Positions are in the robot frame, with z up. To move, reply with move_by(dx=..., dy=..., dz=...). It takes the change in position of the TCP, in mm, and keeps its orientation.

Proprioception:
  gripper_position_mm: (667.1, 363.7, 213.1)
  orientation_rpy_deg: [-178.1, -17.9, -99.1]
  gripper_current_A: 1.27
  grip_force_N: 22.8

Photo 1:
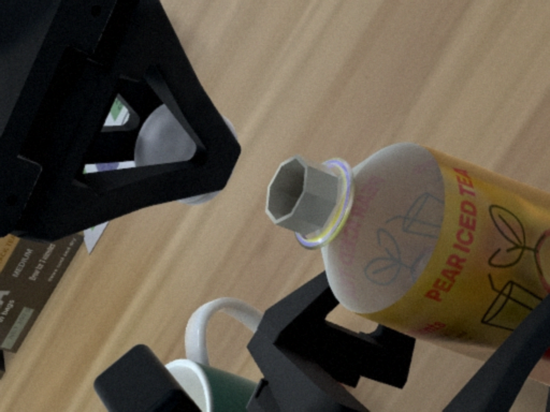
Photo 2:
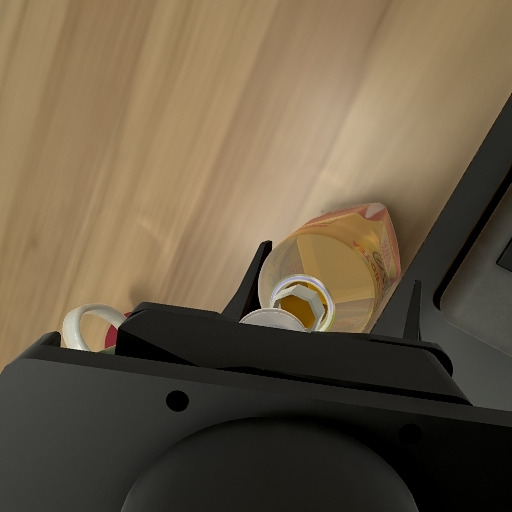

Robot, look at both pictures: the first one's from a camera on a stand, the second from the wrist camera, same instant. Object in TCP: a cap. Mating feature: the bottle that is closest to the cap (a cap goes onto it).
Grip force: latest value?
22.8 N

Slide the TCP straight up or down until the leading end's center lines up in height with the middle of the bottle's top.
move_by(dx=0.0, dy=0.0, dz=-32.2)

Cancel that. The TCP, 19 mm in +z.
move_by(dx=0.0, dy=0.0, dz=19.0)
